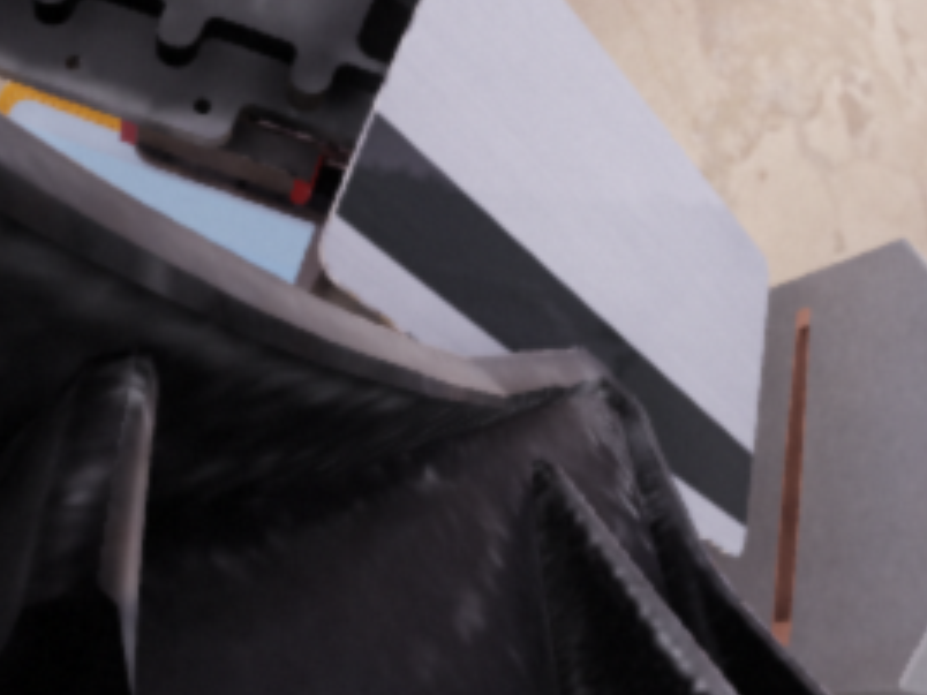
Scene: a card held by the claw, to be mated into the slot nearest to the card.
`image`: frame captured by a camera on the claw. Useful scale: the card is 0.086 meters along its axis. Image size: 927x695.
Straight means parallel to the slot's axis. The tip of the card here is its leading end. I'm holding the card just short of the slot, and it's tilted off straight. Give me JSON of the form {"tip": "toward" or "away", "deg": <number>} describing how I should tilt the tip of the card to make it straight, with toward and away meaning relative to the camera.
{"tip": "toward", "deg": 12}

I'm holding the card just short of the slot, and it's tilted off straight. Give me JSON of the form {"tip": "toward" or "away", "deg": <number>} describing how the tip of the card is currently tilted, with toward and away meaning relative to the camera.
{"tip": "away", "deg": 12}

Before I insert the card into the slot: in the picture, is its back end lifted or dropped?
Lifted

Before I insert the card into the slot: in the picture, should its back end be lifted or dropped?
Dropped

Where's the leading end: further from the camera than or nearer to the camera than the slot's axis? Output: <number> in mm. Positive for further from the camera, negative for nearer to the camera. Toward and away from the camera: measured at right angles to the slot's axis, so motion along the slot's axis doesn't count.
-1.9

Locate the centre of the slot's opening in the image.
x=792, y=466

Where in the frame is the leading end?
x=756, y=402

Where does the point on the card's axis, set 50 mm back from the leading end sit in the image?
x=590, y=233

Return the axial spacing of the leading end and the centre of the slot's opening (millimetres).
17.5 mm

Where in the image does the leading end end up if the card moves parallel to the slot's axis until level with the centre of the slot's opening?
x=817, y=438
